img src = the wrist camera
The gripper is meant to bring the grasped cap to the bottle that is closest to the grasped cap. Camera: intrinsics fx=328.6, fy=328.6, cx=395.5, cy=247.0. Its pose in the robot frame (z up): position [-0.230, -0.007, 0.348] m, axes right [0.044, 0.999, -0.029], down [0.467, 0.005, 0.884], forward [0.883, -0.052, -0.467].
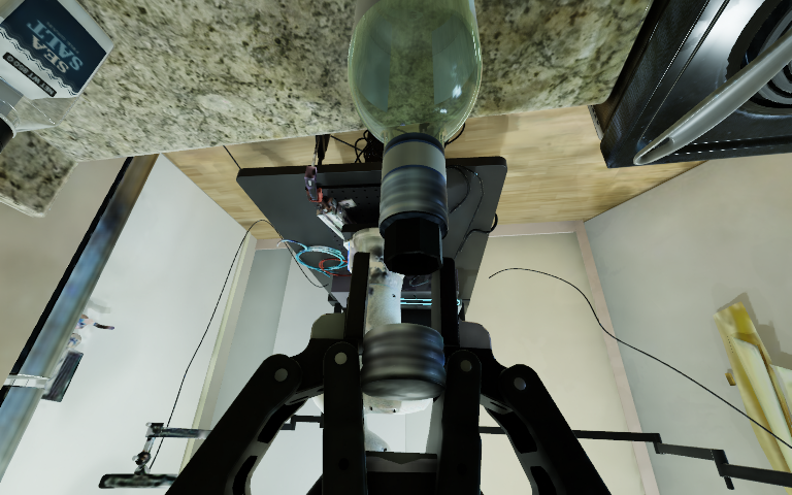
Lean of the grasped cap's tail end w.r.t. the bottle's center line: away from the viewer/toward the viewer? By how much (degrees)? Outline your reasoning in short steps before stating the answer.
If it were straight, the grasped cap would be seen about 78° from end-on
It's seen about 68° from end-on
Its tail end leans 78 - 68 = 10° toward the viewer, so its leading end points away from the viewer
Answer: 10° toward
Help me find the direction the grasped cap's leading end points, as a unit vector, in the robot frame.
[0.16, -0.02, -0.99]
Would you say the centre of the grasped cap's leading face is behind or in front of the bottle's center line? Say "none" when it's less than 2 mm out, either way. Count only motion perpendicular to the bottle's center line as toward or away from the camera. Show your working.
Leading end at [403, 339], bottle at [413, 264]
Gap along the axis ≈ 28.7 mm
Pushed straight on, it lands at [404, 268]
Its miss has a component of 4.1 px away from the viewer
Scale that way ≈ 1.02 px/mm
Offset = 4.1 / 1.02 = 4.0 mm
Answer: behind
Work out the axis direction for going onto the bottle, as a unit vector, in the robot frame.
[0.00, 0.00, -1.00]
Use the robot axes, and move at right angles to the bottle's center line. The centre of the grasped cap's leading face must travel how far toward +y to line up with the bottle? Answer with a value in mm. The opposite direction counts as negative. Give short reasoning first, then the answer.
Move to the right ≈ 3.6 mm, along [0.01, 1.00, 0.00]
Move away from the viewer ≈ -4.0 mm, along [1.00, -0.01, 0.00]
y: 3.6 × 1.0 + -4.0 × -0.01 = 3.6 mm
Answer: 3.6
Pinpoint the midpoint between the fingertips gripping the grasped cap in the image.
[403, 266]
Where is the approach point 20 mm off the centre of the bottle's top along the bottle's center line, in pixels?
[413, 313]
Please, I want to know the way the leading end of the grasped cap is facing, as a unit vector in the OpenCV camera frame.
[0.02, -0.80, 0.61]
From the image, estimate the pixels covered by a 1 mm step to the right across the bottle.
2.5
